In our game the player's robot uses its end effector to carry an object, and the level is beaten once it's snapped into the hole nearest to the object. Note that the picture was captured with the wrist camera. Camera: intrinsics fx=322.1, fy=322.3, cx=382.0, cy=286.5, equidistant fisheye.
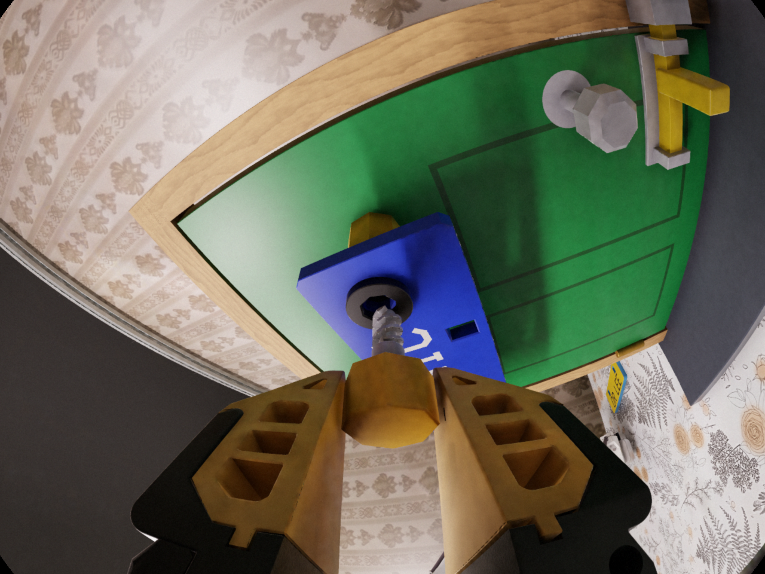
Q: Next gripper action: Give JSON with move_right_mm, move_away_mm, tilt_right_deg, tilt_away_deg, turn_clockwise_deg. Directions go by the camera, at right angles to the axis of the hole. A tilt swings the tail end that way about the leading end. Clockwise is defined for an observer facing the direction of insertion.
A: {"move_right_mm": -2.6, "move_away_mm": -1.5, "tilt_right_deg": 1, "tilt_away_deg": 6, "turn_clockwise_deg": 0}

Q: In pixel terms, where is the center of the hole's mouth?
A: (379, 309)

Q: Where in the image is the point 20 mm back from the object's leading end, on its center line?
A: (388, 358)

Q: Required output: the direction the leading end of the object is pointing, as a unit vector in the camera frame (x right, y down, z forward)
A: [-0.01, -0.60, 0.80]

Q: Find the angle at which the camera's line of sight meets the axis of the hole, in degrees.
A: 47

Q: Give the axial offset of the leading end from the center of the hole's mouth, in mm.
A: 2

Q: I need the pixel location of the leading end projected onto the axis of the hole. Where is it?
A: (379, 312)

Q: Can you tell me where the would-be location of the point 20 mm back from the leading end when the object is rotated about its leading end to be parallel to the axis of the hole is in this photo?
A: (389, 362)
